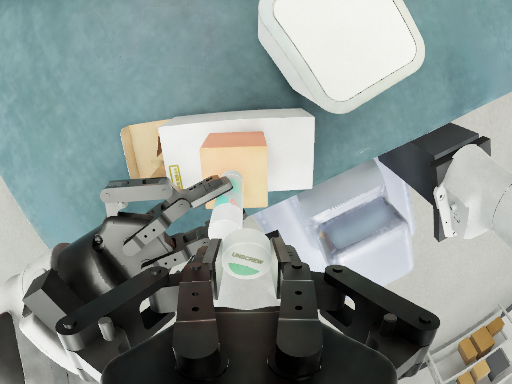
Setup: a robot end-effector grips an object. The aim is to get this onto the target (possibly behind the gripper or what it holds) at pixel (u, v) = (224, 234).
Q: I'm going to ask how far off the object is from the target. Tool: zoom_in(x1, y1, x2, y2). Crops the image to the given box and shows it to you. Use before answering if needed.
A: zoom_in(160, 160, 300, 300)
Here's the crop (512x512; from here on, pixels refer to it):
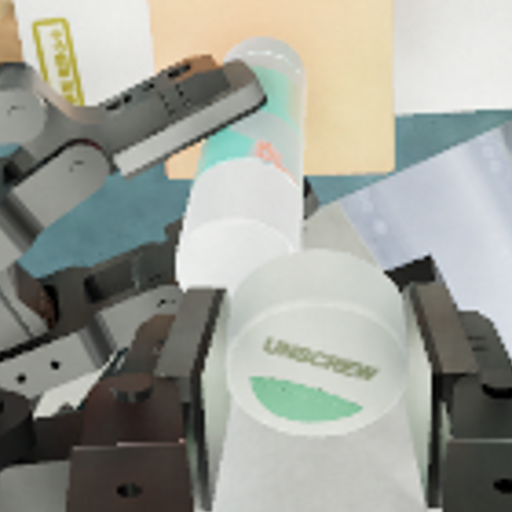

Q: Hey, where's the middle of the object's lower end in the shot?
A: (316, 321)

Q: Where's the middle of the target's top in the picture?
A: (237, 273)

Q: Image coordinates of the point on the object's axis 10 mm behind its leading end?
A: (317, 359)

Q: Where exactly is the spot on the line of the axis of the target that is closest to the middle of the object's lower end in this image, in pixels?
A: (229, 331)

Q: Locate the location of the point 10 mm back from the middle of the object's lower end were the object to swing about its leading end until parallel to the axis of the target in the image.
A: (316, 358)

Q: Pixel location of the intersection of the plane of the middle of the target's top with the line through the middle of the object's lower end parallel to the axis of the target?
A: (317, 263)

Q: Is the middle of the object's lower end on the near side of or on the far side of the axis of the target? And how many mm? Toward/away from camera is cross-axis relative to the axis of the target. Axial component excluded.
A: 4 mm to the near side

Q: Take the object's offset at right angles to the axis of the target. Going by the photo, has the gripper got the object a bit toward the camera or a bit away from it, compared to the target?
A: A bit toward the camera, 4 mm.

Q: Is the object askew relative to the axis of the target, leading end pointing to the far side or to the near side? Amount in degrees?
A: 1 degree to the near side

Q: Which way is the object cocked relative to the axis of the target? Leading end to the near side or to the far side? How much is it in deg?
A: 1 degree to the near side

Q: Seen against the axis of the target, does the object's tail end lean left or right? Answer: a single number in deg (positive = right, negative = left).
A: 1
